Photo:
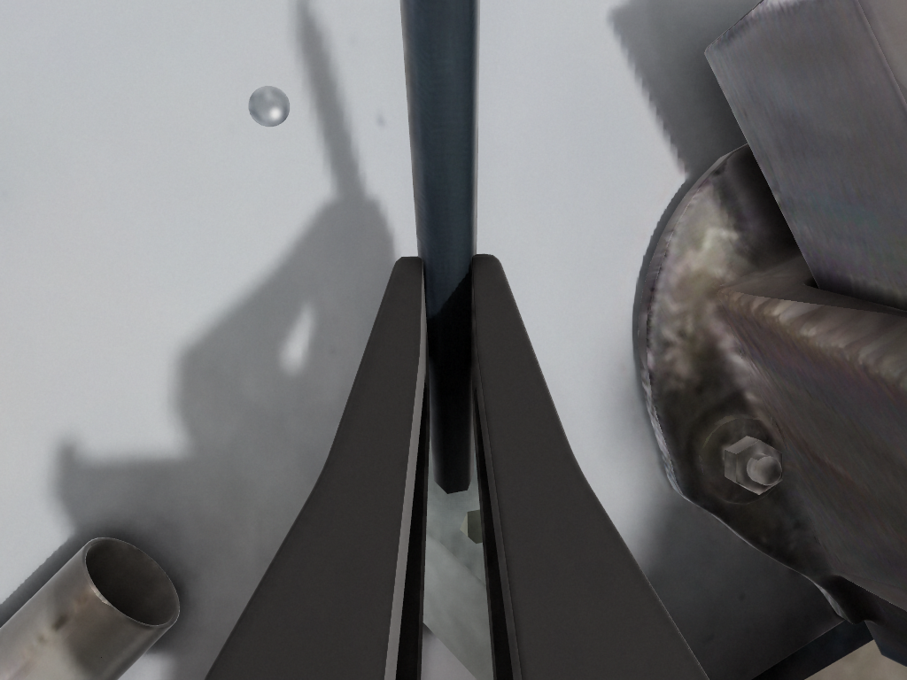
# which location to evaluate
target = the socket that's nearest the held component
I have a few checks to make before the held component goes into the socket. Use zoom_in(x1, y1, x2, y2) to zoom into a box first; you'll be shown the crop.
zoom_in(340, 310, 600, 570)
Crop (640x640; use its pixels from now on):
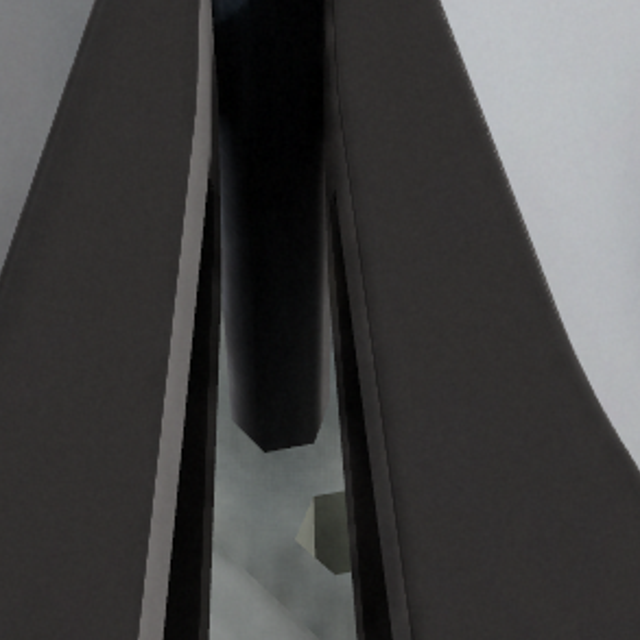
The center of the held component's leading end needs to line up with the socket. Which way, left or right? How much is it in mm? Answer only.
right, 5 mm
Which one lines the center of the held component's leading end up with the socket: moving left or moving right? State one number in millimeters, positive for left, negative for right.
-5
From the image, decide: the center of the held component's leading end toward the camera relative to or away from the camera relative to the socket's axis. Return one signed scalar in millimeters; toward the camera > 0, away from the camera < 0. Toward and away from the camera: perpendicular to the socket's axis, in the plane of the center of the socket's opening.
-6
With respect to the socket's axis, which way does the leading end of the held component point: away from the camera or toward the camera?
away
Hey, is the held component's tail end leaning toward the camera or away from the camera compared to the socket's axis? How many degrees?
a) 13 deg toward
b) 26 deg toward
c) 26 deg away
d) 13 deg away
a
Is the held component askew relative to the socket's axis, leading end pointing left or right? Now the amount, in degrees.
left, 1 deg
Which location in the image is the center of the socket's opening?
(352, 529)
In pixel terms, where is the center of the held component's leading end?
(280, 411)
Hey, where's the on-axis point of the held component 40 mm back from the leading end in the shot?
(270, 53)
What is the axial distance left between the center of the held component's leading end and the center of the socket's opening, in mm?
6 mm
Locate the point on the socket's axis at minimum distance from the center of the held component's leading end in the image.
(352, 473)
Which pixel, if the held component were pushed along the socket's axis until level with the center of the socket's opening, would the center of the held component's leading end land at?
(282, 467)
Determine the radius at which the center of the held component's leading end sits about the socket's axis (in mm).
8 mm
